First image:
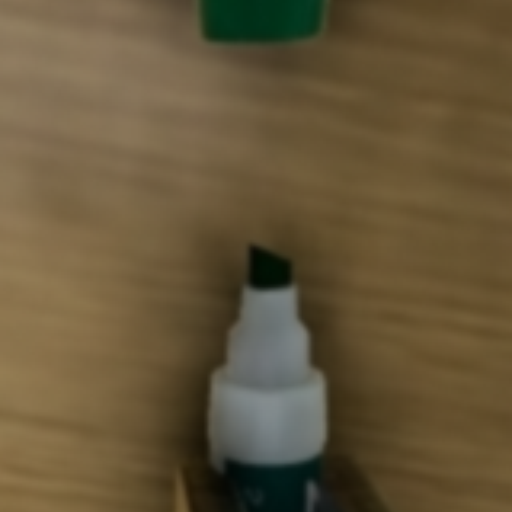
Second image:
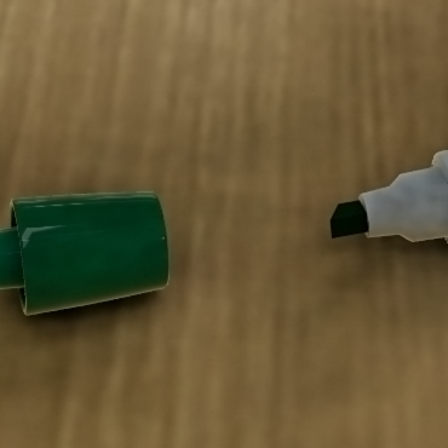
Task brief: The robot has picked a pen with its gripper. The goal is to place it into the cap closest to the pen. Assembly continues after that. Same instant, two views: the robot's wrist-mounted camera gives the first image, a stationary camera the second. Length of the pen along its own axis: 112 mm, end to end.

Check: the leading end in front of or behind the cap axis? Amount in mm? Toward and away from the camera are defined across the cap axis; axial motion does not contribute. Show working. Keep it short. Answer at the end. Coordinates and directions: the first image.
The first image: leading end at (263, 244), cap at (261, 36)
The second image: leading end at (328, 225), cap at (160, 239)
Let g be the gap along the axis, d the offset away from the first image's camera, and s the offset to the right in the first image
s ≈ 0.7 mm
In the first image it looks 27.5 mm out along the axis: 0.99 g - 0.1 d = 27.5
In the second image it looks 1.0 mm across the axis (down is positive): 0.62 d - 0.78 s = 1.0
Solving: g = 28.0 mm, d = 2.5 mm
Final answer: behind, 2.5 mm
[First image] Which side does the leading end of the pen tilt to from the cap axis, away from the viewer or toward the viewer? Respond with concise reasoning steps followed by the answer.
Leading end at (263, 244)
30 mm back along its center line: (259, 444)
If it were straight, that would be at (260, 436)
The difference has a component of 8.5 px toward the viewer
At about 2.94 px/mm, that's 8.5 / 2.94 = 2.9 mm
Its back end leans asin(2.9 / 30) = 6° that way, so its leading end points away from the viewer
Final answer: away
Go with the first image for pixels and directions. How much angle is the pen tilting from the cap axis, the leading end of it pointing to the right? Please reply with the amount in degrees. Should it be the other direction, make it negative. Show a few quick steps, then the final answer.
Leading end at (263, 244)
30 mm back along its center line: (259, 444)
If it were straight, that would be at (260, 436)
The difference has a component of 0.9 px to the left
At about 6.78 px/mm, that's 0.9 / 6.78 = 0.1 mm
Its back end leans asin(0.1 / 30) = 0° that way
Final answer: 0
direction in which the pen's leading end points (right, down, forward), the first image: [-0.05, -0.94, -0.33]
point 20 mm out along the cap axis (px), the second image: (283, 224)
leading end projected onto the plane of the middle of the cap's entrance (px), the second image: (159, 246)
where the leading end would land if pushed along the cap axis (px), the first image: (266, 33)
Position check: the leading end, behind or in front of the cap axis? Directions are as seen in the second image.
behind
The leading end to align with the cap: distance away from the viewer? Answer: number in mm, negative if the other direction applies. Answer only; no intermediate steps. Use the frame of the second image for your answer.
-2.4
